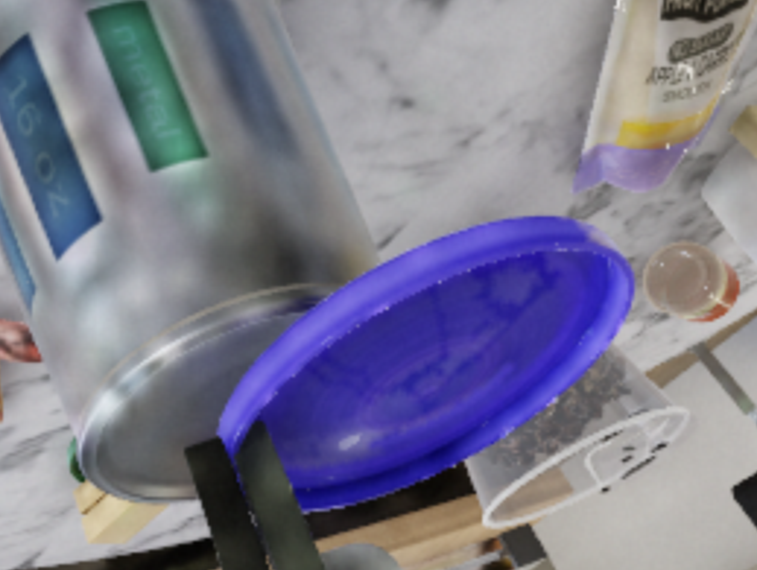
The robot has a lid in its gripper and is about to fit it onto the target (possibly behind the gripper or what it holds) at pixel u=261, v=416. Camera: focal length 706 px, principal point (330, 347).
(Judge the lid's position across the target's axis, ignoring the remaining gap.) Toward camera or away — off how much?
13.3 mm away from the camera.
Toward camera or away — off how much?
13.3 mm away from the camera.
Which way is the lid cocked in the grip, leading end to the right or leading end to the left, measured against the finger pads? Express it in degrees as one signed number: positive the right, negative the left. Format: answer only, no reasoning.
-0.7
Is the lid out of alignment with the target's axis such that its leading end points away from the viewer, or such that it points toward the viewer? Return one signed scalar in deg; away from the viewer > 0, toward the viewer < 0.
0.3
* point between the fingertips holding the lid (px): (231, 457)
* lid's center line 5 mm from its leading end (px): (432, 394)
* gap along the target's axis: 0.8 mm
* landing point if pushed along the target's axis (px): (419, 371)
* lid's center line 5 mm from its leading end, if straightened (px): (432, 395)
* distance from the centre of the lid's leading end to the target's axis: 34.3 mm
